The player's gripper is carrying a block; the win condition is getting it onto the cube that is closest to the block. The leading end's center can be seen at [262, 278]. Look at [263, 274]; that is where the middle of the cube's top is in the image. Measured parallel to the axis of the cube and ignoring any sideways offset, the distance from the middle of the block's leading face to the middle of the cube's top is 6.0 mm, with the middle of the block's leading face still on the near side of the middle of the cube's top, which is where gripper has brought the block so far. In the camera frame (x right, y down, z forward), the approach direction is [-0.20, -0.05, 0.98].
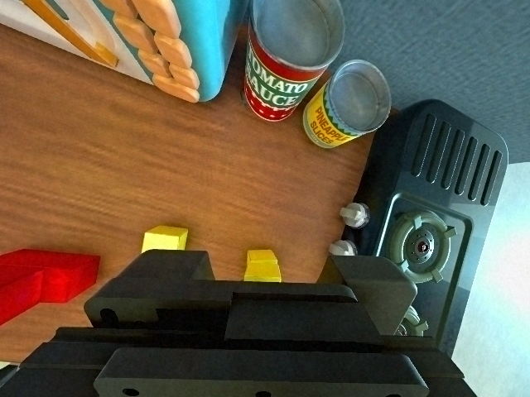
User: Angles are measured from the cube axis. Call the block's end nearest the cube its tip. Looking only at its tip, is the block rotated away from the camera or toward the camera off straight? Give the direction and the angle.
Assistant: Away from the camera, 8°
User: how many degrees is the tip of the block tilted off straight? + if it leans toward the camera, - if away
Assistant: -8°
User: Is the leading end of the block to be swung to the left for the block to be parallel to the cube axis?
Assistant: Yes
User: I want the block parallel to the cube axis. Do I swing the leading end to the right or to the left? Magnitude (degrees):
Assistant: 9° left
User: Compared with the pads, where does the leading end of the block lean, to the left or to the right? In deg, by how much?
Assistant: Can't tell exactly from this view: probably between 27° left and 11° right. A closer look or another angle would help.
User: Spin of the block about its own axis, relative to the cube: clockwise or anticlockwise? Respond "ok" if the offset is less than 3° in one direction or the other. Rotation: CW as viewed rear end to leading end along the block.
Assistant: ok
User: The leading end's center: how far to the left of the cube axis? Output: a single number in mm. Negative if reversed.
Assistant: 2.6
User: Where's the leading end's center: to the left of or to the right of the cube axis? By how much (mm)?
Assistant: 2.6 mm left
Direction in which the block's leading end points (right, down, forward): [-0.01, 0.04, 1.00]
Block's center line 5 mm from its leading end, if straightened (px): [263, 280]
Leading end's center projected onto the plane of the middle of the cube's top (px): [261, 274]
